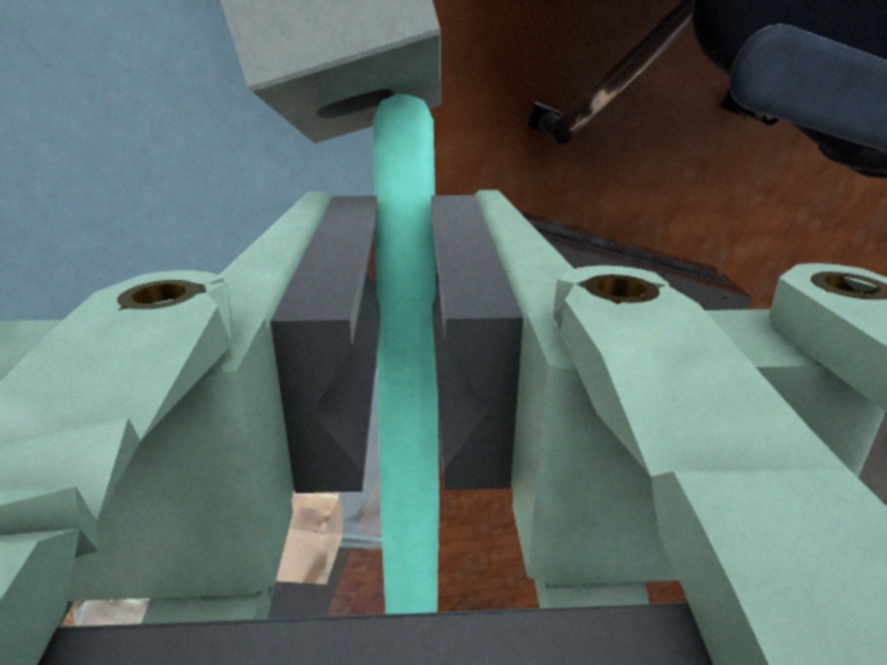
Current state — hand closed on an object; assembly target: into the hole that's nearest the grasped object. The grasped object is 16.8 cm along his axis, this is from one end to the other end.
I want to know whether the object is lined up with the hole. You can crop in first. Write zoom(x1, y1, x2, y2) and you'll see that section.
zoom(230, 40, 540, 350)
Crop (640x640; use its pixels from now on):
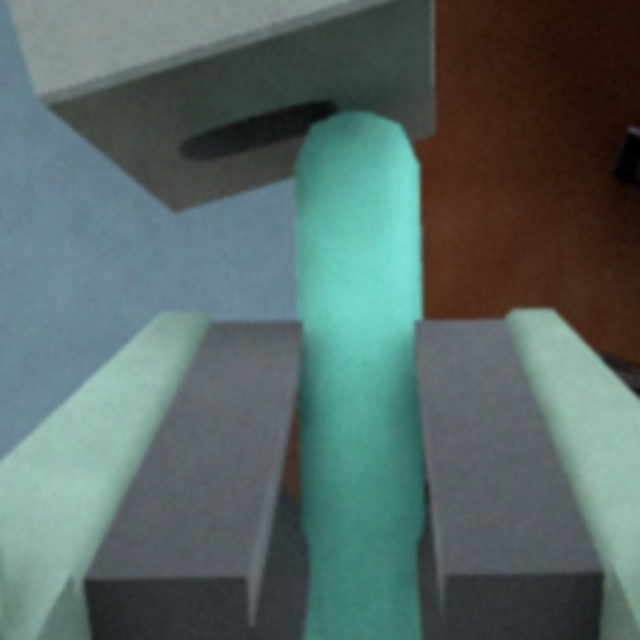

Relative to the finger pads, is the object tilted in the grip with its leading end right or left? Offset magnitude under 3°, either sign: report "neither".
neither

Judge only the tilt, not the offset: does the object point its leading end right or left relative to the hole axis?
Right

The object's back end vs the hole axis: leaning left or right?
Left
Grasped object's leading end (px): [356, 115]
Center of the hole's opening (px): [259, 132]
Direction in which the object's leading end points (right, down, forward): [0.00, -0.99, -0.14]

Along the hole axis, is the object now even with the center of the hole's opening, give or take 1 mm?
Yes
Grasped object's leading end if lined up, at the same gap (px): [262, 142]
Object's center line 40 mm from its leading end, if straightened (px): [486, 572]
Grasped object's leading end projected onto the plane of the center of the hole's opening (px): [353, 104]
